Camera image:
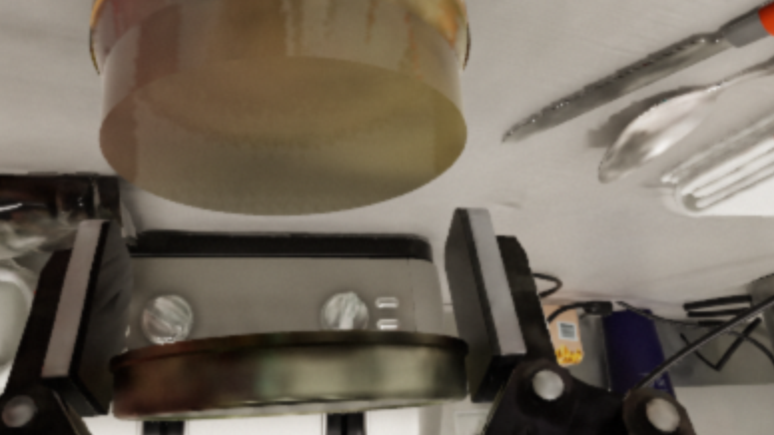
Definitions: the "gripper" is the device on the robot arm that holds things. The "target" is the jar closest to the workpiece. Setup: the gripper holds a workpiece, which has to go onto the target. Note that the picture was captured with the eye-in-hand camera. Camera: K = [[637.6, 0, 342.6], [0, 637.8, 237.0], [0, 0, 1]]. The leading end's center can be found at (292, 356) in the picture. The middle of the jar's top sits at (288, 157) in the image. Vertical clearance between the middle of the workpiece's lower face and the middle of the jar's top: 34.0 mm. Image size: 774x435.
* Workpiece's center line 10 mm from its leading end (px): (294, 404)
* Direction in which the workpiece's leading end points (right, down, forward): [-0.06, -0.96, 0.29]
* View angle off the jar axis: 65 degrees
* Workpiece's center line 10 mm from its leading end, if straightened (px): (294, 404)
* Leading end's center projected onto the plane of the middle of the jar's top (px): (288, 209)
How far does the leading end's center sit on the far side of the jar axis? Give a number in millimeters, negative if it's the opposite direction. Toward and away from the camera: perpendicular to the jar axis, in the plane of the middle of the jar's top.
29
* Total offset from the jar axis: 29 mm
